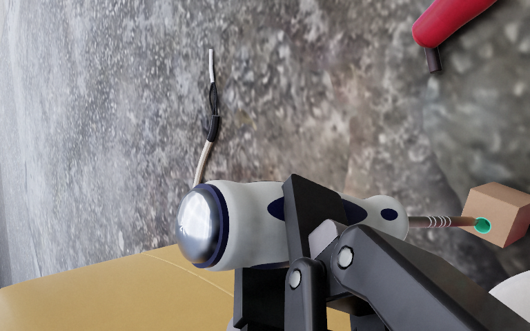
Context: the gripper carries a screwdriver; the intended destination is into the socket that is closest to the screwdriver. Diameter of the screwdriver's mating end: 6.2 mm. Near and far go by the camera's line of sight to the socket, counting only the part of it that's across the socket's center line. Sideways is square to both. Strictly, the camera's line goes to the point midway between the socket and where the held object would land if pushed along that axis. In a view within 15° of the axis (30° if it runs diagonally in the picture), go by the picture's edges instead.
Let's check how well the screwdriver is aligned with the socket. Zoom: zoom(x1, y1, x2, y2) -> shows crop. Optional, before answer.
zoom(430, 190, 530, 290)
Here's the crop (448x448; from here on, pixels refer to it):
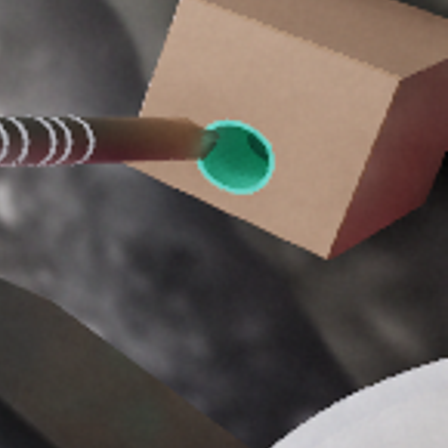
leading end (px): (215, 138)
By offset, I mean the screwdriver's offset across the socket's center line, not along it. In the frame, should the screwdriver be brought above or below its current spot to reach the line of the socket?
Below
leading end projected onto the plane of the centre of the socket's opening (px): (241, 126)
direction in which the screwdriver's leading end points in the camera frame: [0.78, 0.08, 0.62]
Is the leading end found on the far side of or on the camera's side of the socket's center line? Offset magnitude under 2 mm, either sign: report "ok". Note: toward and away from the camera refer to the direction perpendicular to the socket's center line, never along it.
camera's side
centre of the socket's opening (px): (234, 157)
